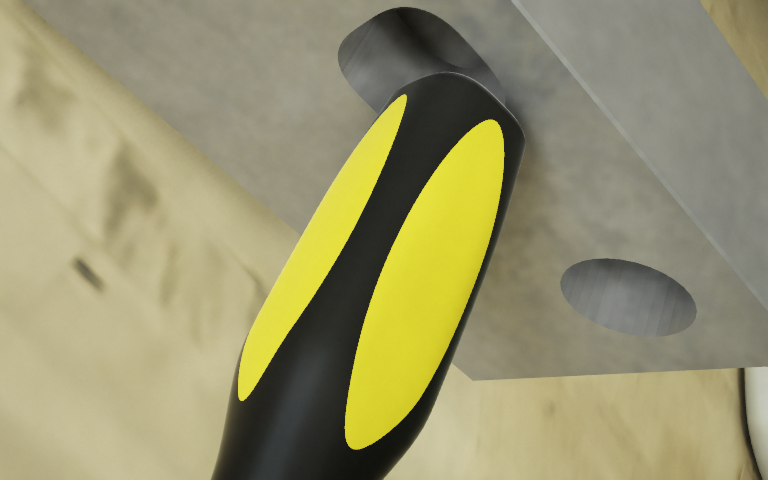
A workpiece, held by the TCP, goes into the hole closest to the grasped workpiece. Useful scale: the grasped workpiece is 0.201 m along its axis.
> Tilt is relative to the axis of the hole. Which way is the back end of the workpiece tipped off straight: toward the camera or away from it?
The back end is tipped away from the camera.
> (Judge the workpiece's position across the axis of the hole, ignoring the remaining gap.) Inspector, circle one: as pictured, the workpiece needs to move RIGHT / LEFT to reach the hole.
Left
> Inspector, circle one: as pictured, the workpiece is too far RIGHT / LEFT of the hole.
Right
